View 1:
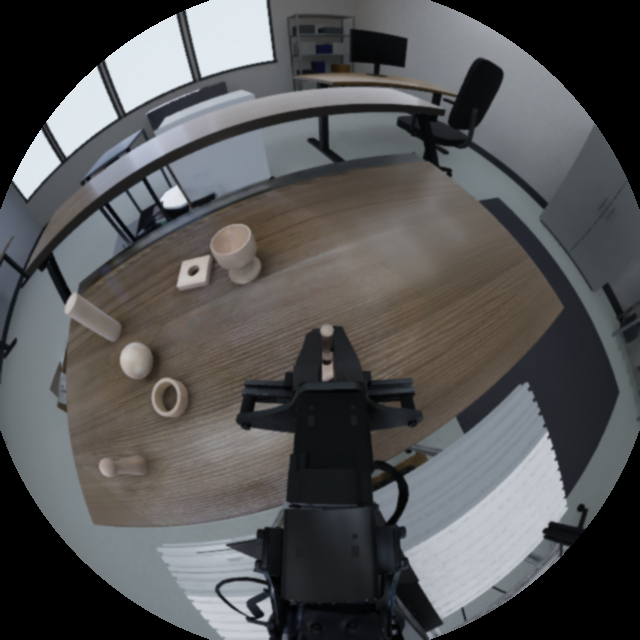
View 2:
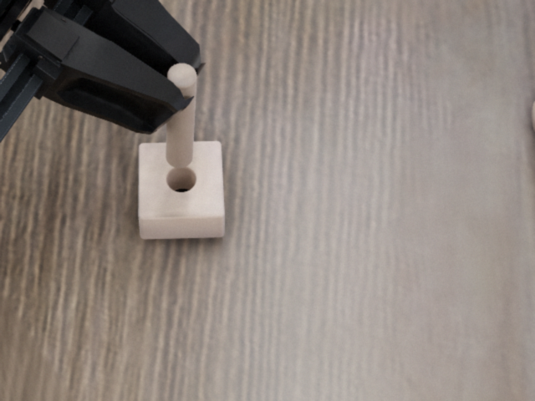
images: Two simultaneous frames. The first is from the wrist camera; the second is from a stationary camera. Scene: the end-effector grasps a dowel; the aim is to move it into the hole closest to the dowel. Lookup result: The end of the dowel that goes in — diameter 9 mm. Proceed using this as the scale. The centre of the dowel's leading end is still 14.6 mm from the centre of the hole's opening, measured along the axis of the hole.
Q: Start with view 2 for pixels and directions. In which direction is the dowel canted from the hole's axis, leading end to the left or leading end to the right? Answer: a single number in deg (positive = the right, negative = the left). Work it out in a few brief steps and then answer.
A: Leading end at [179, 156]
30 mm back along its center line: [182, 108]
If it were straight, that would be at [177, 106]
The difference has a component of 5.0 px to the right
At about 3.2 px/mm, that's 5.0 / 3.2 = 1.6 mm
Its back end leans asin(1.6 / 30) = 3° that way, so its leading end points to the left
Final answer: -3
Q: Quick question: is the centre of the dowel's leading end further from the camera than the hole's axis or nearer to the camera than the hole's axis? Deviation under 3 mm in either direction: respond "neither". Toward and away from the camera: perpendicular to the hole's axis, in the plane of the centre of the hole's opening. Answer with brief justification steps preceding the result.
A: View 2: leading end at [179, 156], hole at [181, 178]
View 1: leading end at [327, 355], hole at [326, 359]
Let g be the gap along the axis, d the offset away from view 2's camera, and s the offset to the right in view 2
s ≈ -0.4 mm
In view 2 it looks 7.3 mm out along the axis: 0.51 g + 0.86 d = 7.3
In view 1 it looks 3.5 mm out along the axis: 0.26 g - 0.48 d + 0.84 s = 3.5
Solving: g = 14.5 mm, d = -0.1 mm
Final answer: neither
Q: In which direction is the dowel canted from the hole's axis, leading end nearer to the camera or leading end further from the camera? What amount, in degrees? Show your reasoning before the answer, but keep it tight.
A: If it were straight, the dowel would be seen about 32° from end-on
It's seen about 30° from end-on
Its back end leans 32 - 30 = 2° nearer to the camera, so its leading end points further from the camera
Final answer: 2 degrees further
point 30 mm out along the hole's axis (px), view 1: [326, 349]
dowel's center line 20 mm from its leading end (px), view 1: [327, 346]
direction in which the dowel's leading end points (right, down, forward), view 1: [0.04, 0.47, 0.88]
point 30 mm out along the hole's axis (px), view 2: [179, 131]
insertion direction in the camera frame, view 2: [-0.03, 0.50, 0.87]
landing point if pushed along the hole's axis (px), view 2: [180, 179]
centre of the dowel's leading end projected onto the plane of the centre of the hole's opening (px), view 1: [327, 360]
